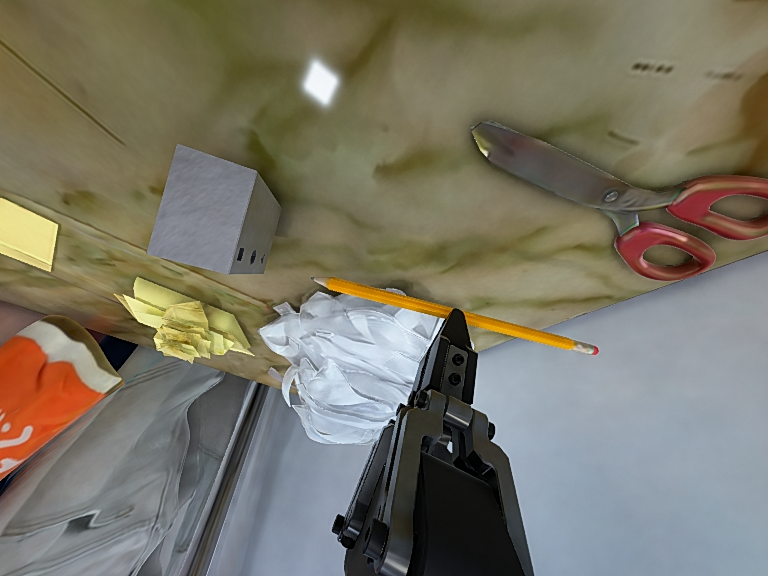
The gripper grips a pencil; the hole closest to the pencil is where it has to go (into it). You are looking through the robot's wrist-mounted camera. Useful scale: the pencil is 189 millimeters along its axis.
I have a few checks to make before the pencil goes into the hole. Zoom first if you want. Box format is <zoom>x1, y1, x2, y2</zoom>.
<zoom>210, 190, 350, 330</zoom>
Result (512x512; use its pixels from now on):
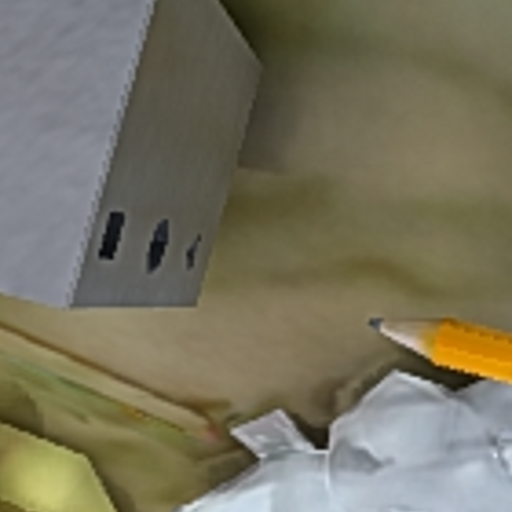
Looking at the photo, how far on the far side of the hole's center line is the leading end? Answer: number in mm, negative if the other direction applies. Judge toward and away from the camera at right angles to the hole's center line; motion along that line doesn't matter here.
-0.4
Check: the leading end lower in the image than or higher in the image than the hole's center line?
Lower
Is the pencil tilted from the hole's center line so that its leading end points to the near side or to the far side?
Far side
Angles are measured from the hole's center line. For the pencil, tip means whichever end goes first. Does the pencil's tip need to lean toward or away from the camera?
It needs to lean toward the camera.
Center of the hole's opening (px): (158, 245)
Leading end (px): (369, 322)
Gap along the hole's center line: 32.8 mm
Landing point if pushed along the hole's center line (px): (152, 264)
